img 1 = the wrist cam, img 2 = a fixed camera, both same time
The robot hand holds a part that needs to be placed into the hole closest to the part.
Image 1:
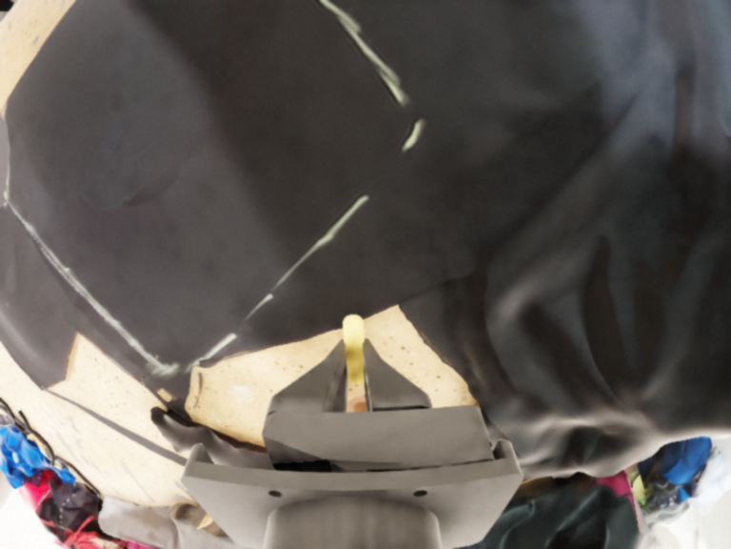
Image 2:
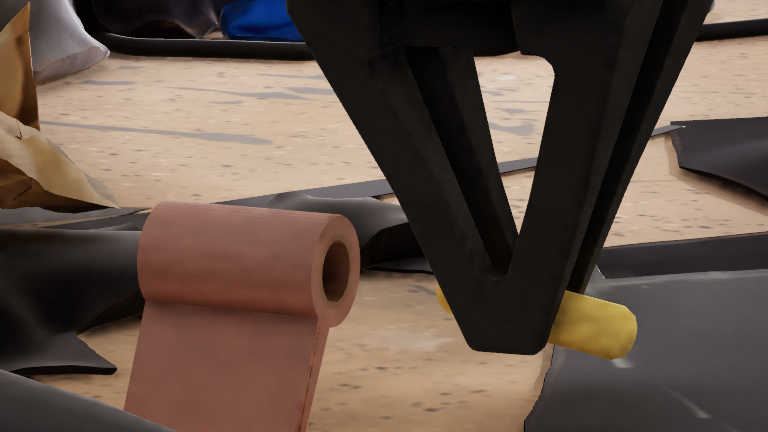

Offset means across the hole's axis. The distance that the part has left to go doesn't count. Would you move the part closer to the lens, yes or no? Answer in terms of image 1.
Yes
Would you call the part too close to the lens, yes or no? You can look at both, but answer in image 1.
No
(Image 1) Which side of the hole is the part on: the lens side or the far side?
the far side
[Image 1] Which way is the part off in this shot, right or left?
It's off to the left.
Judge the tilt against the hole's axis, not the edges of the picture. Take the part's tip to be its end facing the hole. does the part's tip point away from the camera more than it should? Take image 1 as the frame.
no
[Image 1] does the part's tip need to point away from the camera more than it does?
yes
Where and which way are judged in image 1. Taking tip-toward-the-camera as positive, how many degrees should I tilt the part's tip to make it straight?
-9 degrees
